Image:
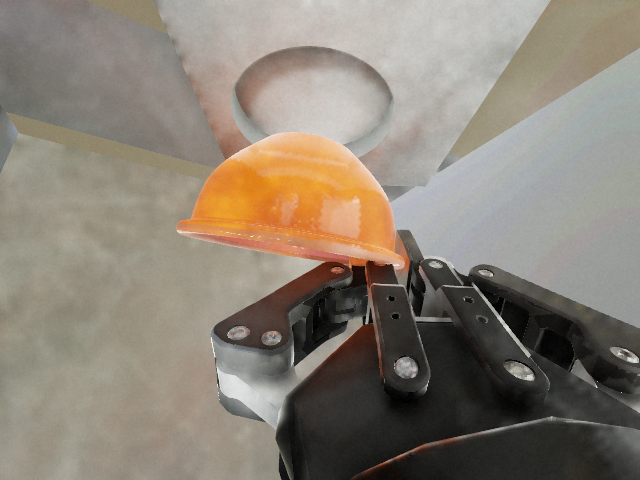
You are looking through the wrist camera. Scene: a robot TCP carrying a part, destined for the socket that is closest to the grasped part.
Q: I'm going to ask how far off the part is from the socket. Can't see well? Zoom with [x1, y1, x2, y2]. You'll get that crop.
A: [170, 0, 500, 330]
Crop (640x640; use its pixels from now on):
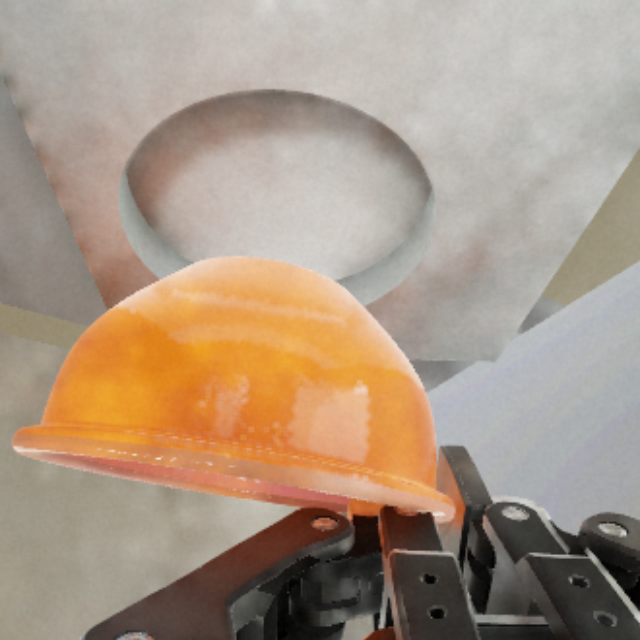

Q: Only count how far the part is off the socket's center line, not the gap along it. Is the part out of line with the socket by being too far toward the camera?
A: No

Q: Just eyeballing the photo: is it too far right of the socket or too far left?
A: It's too far left.

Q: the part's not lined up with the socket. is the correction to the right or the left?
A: to the right

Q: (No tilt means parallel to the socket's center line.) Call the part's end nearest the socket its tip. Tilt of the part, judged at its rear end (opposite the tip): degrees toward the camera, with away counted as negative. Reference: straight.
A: -15°

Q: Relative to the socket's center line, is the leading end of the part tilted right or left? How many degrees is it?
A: Right, 6°

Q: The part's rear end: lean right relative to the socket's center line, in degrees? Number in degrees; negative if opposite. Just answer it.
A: -6

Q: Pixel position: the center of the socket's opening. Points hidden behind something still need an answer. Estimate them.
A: x=277, y=233

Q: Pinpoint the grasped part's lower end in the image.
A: x=270, y=296

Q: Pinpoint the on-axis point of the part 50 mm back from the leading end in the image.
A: x=239, y=479

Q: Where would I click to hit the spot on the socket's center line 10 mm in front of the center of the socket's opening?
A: x=276, y=265

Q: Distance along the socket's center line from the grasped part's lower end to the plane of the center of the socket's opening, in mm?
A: 11.7 mm

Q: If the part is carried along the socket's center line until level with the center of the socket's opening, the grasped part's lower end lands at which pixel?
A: x=271, y=260

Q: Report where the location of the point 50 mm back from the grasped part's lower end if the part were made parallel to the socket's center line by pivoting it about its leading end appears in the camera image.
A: x=261, y=471
